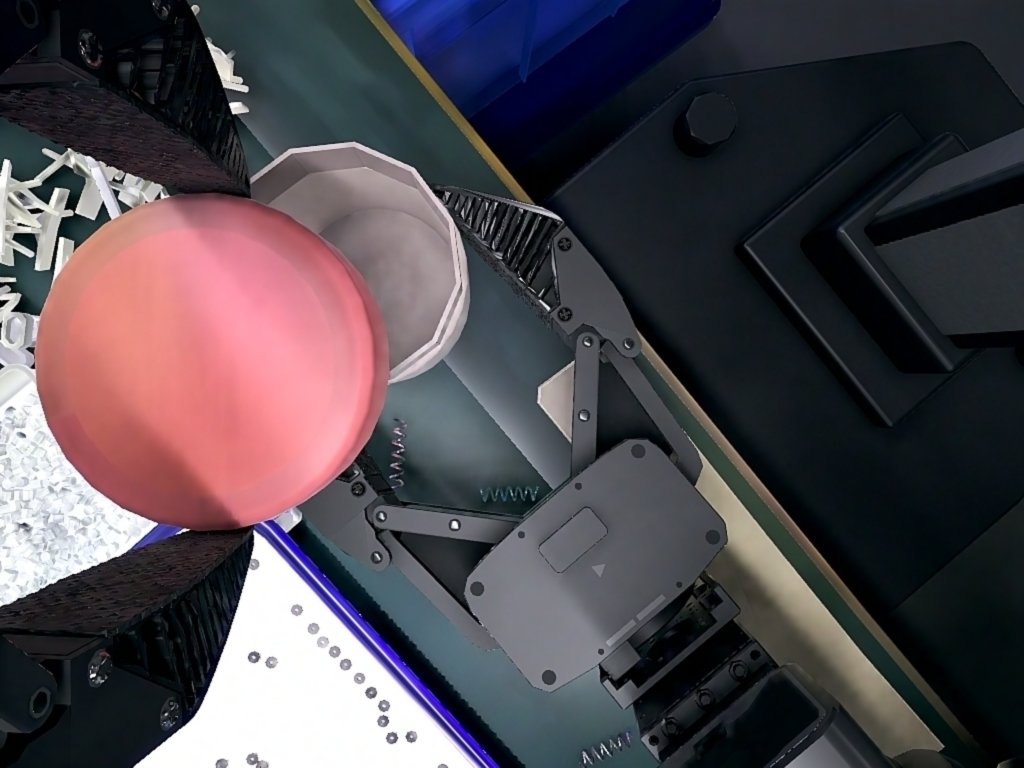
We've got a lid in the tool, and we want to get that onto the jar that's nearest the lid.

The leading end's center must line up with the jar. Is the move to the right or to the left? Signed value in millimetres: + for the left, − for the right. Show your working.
Leading end at [241, 362], jar at [337, 265]
Gap along the axis ≈ 20.6 mm
Pushed straight on, it lands at [263, 362]
Its miss has a component of 75.4 px to the left
Scale that way ≈ 3.45 px/mm
Offset = 75.4 / 3.45 = 21.9 mm
Final answer: -21.9
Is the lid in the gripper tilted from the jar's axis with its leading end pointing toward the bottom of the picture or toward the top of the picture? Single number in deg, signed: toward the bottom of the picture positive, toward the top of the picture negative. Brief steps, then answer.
Leading end at [241, 362]
20 mm back along its center line: [211, 362]
If it were straight, that would be at [215, 362]
The difference has a component of 0.3 px toward the bottom of the picture
At about 4.18 px/mm, that's 0.3 / 4.18 = 0.1 mm
Its rear end leans asin(0.1 / 20) = 0° that way
Final answer: 0
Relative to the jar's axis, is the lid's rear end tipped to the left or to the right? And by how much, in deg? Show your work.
Leading end at [241, 362]
20 mm back along its center line: [211, 362]
If it were straight, that would be at [215, 362]
The difference has a component of 3.5 px to the left
At about 4.25 px/mm, that's 3.5 / 4.25 = 0.8 mm
Its rear end leans asin(0.8 / 20) = 2° that way, so its leading end points to the right
Final answer: left, 2°
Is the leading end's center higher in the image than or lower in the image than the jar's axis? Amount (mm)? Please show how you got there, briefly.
Leading end at [241, 362], jar at [337, 265]
Gap along the axis ≈ 20.6 mm
Pushed straight on, it lands at [263, 362]
Its miss has a component of 97.1 px toward the bottom of the picture
Scale that way ≈ 3.41 px/mm
Offset = 97.1 / 3.41 = 28.5 mm
Final answer: lower, 28.5 mm
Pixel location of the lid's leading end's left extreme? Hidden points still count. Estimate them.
[91, 362]
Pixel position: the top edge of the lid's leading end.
[239, 212]
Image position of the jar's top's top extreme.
[337, 141]
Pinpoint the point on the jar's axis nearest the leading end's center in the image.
[323, 255]
